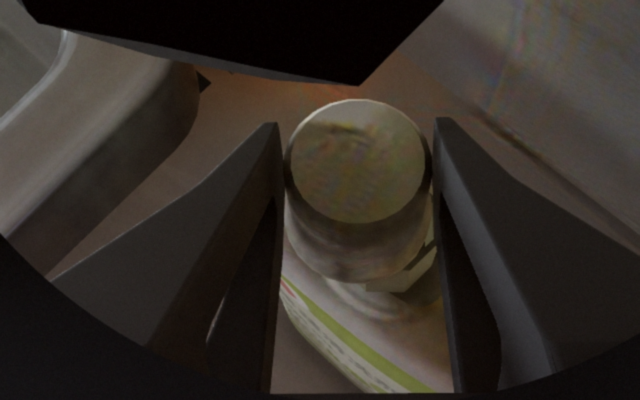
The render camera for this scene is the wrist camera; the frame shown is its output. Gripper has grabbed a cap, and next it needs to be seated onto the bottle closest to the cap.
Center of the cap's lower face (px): (356, 212)
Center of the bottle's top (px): (388, 220)
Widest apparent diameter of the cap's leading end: 146 px
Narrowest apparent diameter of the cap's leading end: 136 px
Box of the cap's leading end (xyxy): [284, 147, 429, 283]
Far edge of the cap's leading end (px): (360, 146)
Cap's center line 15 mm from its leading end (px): (357, 185)
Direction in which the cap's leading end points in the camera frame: [0.04, 0.36, 0.93]
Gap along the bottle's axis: 12.7 mm
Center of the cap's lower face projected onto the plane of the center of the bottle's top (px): (356, 231)
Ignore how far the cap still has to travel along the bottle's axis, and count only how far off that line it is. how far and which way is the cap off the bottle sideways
6.8 mm left
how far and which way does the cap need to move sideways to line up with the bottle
6.8 mm right
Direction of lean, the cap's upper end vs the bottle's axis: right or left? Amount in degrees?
1° right
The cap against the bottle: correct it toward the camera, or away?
away
